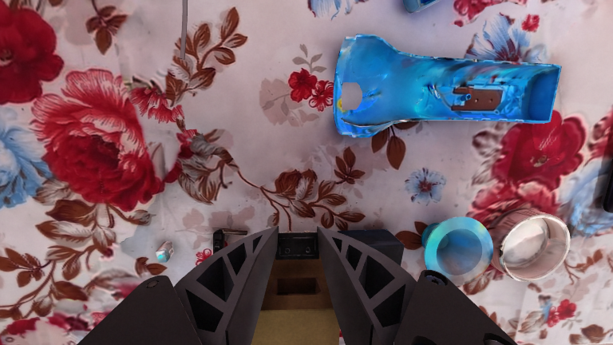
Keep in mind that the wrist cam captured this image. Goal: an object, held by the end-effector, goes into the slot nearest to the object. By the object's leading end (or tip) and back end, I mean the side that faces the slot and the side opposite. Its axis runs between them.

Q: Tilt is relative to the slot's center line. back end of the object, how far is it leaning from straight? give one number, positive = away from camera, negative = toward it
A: +17°

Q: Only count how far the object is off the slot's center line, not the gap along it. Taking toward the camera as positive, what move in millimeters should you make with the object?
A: 11 mm
